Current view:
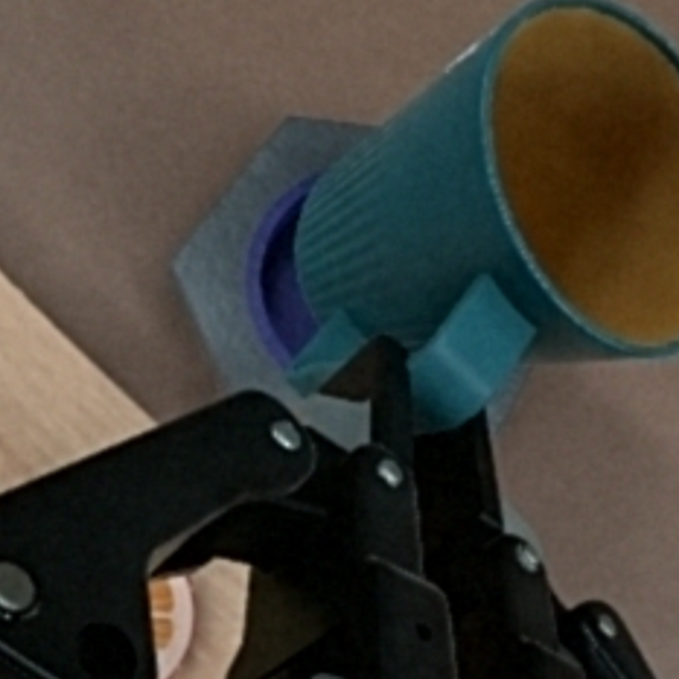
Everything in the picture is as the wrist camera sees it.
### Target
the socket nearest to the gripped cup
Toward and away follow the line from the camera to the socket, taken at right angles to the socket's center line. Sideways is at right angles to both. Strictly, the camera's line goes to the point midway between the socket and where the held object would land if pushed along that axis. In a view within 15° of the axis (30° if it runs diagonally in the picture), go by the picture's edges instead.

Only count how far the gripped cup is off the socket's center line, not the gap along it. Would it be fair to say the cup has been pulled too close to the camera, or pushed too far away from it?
pushed

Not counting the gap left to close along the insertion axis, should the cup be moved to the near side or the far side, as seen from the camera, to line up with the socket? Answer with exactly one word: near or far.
near

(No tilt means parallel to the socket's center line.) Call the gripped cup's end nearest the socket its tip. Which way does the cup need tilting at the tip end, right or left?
Right

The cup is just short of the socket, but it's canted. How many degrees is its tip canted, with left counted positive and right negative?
+19.1°

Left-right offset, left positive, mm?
-1.7 mm

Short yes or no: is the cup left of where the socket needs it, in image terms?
No

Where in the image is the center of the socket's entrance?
[378, 281]

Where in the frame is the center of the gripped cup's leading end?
[396, 261]

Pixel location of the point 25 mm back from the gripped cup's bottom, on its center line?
[443, 242]

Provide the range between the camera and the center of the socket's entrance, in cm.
26.0 cm

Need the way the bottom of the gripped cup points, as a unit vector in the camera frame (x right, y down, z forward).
[-0.53, 0.16, 0.83]

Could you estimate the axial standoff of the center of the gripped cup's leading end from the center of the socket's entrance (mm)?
13.9

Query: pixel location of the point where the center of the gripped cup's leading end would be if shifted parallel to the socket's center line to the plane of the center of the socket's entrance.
[387, 277]
